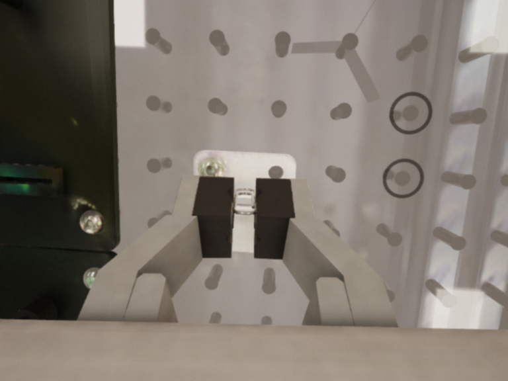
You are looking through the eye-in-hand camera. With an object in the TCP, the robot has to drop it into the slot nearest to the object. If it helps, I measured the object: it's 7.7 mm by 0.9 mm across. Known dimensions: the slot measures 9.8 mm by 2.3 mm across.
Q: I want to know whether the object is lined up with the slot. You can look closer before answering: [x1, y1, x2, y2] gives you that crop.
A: [200, 140, 300, 240]
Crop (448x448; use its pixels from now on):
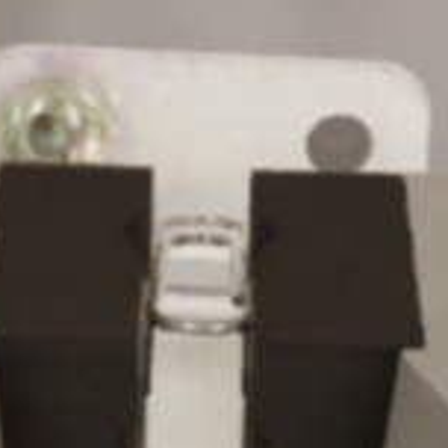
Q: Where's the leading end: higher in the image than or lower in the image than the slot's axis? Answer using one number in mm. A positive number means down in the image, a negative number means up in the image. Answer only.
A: -7
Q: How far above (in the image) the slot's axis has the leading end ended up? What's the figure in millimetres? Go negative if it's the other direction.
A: +7
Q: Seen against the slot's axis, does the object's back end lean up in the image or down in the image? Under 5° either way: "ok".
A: ok
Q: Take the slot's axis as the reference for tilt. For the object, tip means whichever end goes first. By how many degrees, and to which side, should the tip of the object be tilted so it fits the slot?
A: 5° to the right
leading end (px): (201, 219)
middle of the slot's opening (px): (181, 298)
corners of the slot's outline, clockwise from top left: (124, 281), (239, 288), (238, 315), (123, 308)
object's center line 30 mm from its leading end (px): (196, 309)
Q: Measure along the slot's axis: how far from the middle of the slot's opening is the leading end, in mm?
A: Unclear from nearly end-on: about 0 to 8 mm. A side view would settle it.
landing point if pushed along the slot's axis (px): (205, 213)
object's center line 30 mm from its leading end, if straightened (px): (154, 300)
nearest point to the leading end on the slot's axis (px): (176, 306)
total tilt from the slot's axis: 5°
